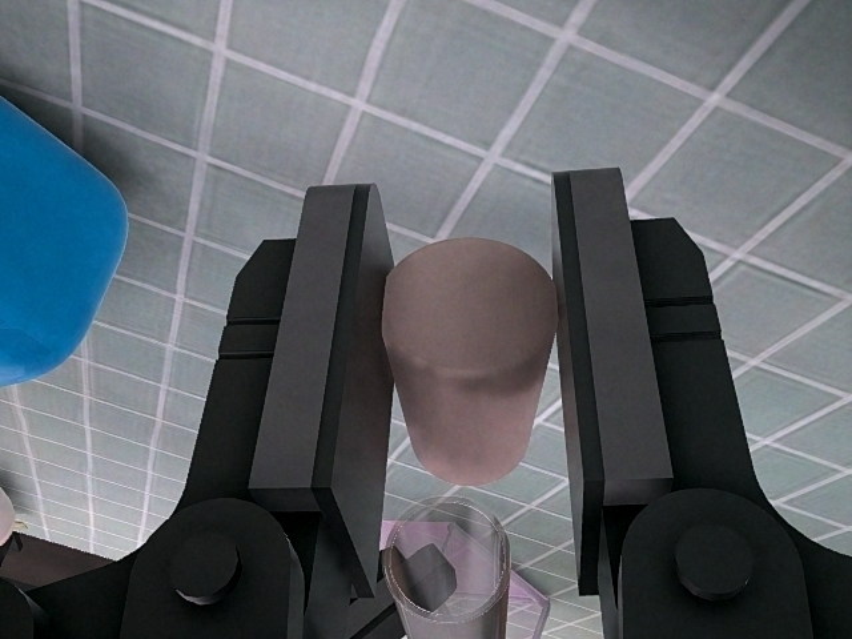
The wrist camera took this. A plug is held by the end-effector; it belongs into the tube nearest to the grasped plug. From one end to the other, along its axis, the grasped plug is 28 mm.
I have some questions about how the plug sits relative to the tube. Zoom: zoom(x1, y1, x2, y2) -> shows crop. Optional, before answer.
zoom(150, 119, 670, 639)
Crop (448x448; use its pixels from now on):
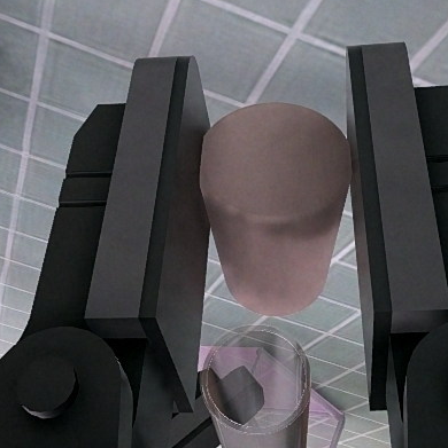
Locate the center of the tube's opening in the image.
(256, 376)
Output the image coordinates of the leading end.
(275, 273)
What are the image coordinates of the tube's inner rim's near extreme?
(259, 426)
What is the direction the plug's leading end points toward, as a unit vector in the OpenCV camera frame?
[0.05, 0.63, 0.78]
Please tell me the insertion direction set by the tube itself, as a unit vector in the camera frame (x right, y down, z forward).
[0.06, 0.52, 0.85]
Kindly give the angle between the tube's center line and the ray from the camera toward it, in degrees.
17
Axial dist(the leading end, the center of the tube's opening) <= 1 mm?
no
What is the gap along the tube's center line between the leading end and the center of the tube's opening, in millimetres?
23.7
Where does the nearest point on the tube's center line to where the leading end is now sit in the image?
(249, 327)
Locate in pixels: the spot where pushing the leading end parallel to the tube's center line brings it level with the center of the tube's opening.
(277, 327)
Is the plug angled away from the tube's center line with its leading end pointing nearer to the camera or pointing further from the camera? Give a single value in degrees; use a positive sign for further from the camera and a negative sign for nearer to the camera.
-7
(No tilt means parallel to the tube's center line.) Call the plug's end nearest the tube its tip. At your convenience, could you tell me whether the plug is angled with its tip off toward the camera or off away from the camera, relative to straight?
Toward
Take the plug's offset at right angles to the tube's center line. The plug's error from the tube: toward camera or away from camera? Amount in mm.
Away from camera, 8.4 mm.
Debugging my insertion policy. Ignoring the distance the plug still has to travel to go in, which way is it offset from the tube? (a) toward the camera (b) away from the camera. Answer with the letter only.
b
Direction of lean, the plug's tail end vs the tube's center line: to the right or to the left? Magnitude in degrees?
1° right
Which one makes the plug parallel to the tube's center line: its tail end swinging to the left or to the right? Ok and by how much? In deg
1° left
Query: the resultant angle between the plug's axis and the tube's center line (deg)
7
